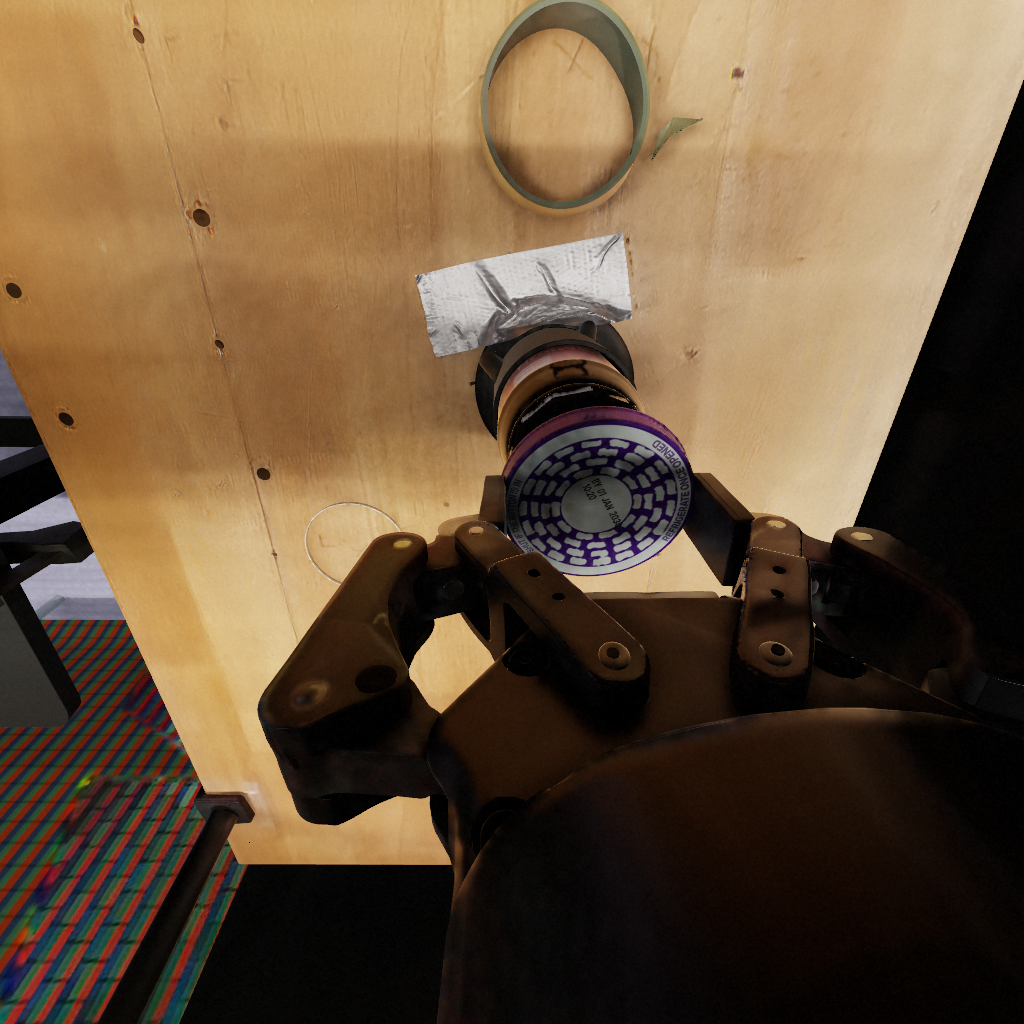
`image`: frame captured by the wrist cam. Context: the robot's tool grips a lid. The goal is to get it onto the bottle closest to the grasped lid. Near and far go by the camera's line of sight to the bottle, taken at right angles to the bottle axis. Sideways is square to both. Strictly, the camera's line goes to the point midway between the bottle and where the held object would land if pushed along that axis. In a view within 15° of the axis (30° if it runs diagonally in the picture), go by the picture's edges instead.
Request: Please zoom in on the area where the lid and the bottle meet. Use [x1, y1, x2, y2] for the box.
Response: [440, 350, 750, 660]
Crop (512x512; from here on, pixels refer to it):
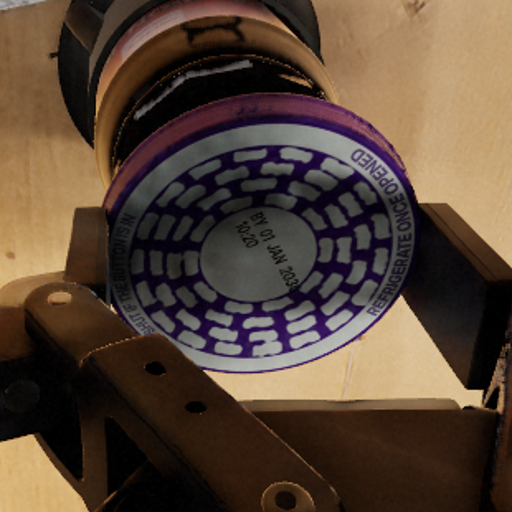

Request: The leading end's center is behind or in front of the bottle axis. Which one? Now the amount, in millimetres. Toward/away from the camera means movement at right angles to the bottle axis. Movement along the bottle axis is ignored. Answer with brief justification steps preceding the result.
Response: Leading end at (253, 236), bottle at (234, 186)
Gap along the axis ≈ 33.2 mm
Pushed straight on, it lands at (233, 180)
Its miss has a component of 5.6 px toward the viewer
Scale that way ≈ 3.64 px/mm
Offset = 5.6 / 3.64 = 1.5 mm
Final answer: 1.5 mm in front

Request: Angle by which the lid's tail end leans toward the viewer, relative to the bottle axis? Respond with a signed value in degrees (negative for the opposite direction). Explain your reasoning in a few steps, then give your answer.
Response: If it were straight, the lid would be seen about 27° from end-on
It's seen about 36° from end-on
Its tail end leans 36 - 27 = 9° away from the viewer, so its leading end points toward the viewer
Final answer: -9
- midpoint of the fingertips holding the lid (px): (250, 236)
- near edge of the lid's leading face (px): (203, 103)
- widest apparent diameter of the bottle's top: 240 px
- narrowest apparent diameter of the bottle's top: 216 px
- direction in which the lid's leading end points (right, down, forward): [-0.01, -0.60, 0.80]
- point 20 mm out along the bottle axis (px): (245, 218)
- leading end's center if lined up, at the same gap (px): (254, 243)
